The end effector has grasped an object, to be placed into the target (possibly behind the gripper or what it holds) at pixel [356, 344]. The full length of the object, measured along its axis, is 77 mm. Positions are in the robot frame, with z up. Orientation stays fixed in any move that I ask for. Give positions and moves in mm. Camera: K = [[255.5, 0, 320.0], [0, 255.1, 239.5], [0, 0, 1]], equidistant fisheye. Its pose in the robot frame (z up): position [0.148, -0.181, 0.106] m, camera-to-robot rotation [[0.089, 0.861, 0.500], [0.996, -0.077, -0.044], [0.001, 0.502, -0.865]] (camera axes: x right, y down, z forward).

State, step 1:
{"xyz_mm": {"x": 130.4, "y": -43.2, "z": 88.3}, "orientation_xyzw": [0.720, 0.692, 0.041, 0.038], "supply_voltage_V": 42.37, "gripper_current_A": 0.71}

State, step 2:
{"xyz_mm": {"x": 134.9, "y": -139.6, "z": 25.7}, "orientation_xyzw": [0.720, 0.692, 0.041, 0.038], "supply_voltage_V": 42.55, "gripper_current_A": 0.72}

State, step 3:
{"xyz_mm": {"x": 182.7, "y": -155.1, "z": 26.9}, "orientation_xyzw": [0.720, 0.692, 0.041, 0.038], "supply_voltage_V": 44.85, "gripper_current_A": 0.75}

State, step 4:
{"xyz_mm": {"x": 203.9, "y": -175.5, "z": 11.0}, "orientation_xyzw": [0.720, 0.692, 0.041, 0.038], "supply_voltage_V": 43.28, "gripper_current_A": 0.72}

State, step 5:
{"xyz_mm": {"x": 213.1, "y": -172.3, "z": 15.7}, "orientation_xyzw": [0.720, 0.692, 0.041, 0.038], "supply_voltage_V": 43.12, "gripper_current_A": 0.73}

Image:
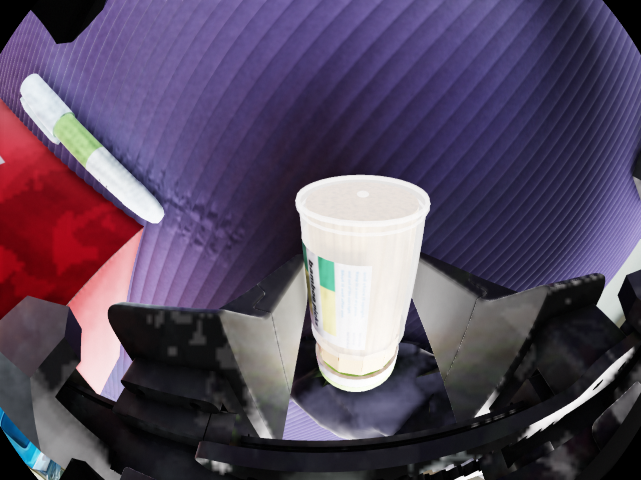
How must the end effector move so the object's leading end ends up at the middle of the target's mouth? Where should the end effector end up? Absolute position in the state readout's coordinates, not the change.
{"x": 222.5, "y": -171.7, "z": 10.5}
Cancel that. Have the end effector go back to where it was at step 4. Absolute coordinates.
{"x": 203.9, "y": -175.5, "z": 11.0}
